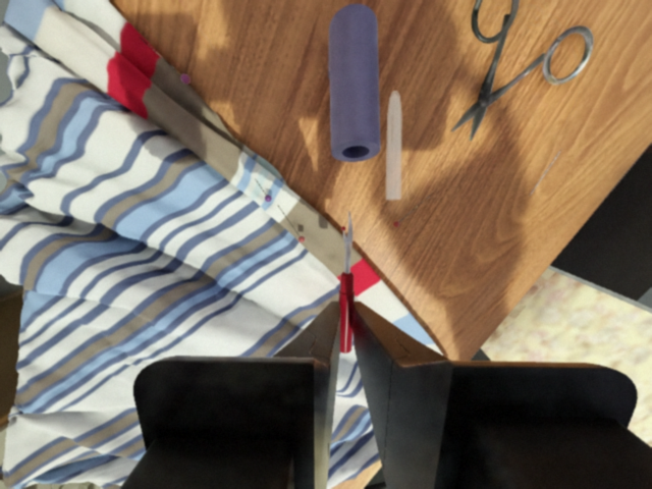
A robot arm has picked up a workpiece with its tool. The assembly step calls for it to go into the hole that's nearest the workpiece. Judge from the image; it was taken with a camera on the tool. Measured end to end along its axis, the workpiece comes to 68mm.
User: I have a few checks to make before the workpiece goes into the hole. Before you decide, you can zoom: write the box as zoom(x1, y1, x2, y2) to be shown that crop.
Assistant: zoom(260, 120, 420, 280)
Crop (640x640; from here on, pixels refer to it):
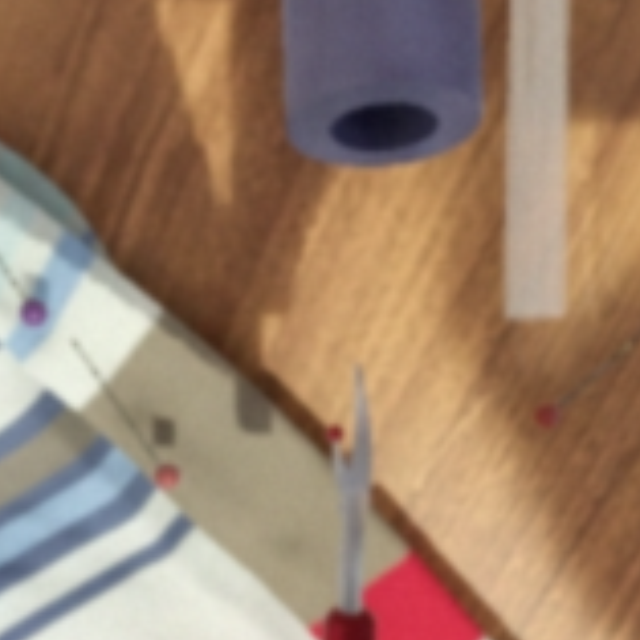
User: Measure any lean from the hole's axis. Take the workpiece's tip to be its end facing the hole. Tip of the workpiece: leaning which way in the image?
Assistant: Right
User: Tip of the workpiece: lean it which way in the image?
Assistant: Left
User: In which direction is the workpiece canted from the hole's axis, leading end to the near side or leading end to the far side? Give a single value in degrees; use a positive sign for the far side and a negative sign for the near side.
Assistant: -14
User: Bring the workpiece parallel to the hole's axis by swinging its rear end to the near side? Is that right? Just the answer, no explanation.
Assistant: yes
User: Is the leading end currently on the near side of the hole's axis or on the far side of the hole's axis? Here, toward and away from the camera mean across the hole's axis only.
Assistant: near side
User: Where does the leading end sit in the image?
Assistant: (359, 362)
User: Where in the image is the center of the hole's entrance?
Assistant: (382, 128)
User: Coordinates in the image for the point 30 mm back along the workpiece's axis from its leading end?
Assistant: (351, 629)
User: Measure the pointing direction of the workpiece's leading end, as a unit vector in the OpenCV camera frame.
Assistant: [0.01, -0.97, -0.23]
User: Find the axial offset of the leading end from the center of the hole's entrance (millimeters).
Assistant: 25.5 mm
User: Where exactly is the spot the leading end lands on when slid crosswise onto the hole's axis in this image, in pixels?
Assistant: (388, 364)
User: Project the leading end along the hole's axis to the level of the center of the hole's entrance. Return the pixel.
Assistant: (354, 123)
